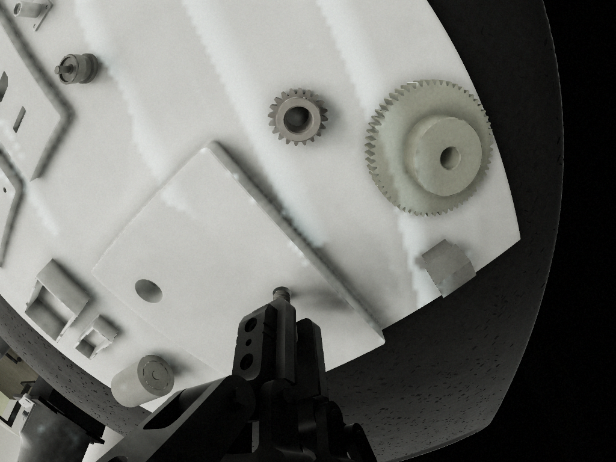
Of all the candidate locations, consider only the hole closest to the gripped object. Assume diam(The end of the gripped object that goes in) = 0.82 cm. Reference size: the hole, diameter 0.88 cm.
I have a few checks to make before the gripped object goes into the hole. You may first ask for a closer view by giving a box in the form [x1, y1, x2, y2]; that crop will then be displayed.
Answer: [230, 230, 330, 330]
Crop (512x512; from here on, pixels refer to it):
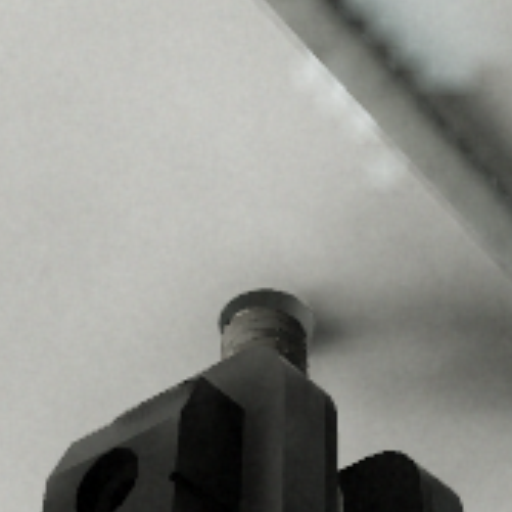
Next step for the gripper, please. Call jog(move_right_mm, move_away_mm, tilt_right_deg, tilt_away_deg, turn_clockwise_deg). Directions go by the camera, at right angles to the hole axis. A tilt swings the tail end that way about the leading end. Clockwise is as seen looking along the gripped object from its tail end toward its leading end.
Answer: jog(0.2, 0.0, -1, -2, 0)
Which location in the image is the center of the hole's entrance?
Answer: [266, 325]
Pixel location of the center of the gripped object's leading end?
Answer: [263, 335]
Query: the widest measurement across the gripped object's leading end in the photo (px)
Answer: 85
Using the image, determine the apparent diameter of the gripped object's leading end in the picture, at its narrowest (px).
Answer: 61
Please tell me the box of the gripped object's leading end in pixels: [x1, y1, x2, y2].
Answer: [221, 303, 306, 365]
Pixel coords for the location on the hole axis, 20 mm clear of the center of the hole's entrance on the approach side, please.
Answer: [264, 477]
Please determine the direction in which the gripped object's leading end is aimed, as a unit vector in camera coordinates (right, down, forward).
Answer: [-0.08, -0.51, 0.86]
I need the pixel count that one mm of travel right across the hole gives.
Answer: 10.3
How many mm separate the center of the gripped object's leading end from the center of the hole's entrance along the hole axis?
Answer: 1.3 mm
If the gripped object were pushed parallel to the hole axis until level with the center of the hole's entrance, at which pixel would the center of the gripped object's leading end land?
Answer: [264, 325]
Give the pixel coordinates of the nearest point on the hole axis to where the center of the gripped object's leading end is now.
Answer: [266, 334]
